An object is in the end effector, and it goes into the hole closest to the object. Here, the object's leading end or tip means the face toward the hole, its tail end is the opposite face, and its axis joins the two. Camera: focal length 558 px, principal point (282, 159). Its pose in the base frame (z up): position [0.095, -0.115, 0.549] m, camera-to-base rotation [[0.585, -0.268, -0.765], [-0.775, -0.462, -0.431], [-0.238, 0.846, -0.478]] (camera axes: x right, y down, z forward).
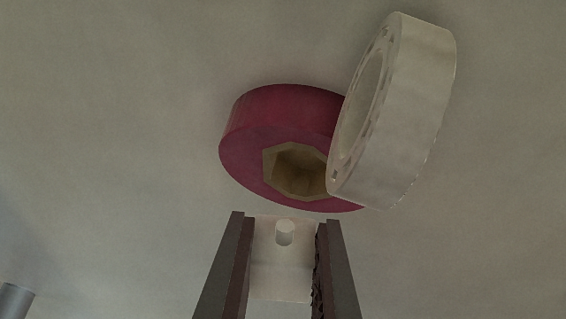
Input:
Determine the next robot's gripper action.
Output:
Swing the object's tail end 8° left and 19° away from the camera, pivoting on its leading end. Then guide it straight in.

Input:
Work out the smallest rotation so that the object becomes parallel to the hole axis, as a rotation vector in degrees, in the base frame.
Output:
[3, -20, 0]

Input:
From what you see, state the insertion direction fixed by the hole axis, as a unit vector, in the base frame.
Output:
[0.00, 0.00, -1.00]

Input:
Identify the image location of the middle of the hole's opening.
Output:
(299, 174)

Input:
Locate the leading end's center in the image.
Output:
(283, 234)

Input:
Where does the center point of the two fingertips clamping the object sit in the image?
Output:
(282, 249)

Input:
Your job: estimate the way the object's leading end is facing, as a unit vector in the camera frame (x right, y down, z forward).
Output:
[0.06, -0.67, 0.74]

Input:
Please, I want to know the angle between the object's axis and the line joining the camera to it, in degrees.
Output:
50°

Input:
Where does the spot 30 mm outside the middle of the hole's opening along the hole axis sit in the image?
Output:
(275, 265)

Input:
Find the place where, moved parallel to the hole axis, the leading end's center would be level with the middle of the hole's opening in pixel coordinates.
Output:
(299, 174)

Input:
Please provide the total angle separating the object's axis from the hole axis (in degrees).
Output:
21°
